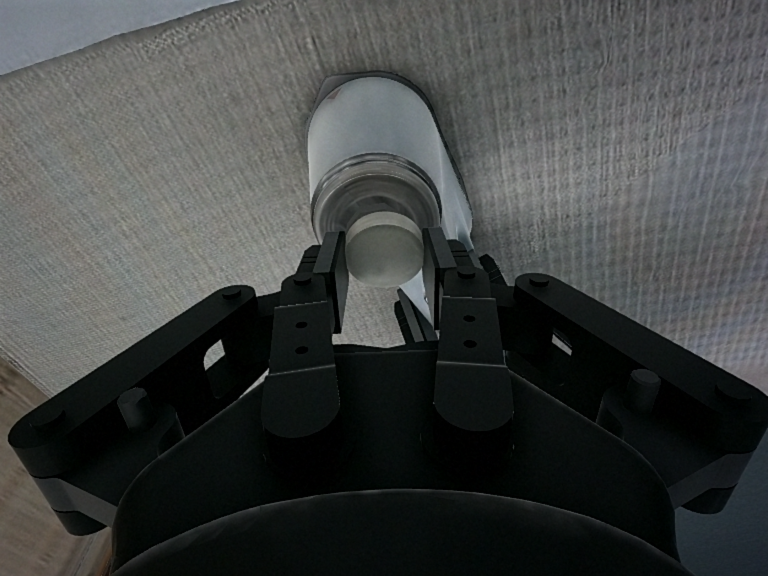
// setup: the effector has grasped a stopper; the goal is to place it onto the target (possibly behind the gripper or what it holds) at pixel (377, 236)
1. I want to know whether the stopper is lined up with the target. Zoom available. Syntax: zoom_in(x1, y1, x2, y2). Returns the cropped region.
zoom_in(320, 170, 450, 300)
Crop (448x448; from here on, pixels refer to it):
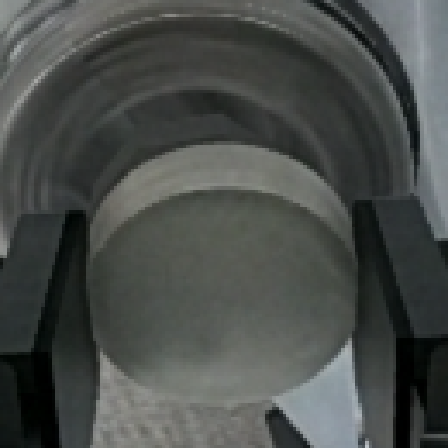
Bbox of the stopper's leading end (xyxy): [86, 143, 355, 362]
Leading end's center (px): (221, 259)
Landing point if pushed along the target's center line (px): (219, 226)
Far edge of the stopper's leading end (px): (224, 362)
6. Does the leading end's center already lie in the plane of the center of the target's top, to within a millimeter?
No
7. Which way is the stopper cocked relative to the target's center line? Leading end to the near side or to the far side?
Near side
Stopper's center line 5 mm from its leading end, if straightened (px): (222, 283)
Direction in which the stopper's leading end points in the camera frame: [-0.03, -0.67, 0.74]
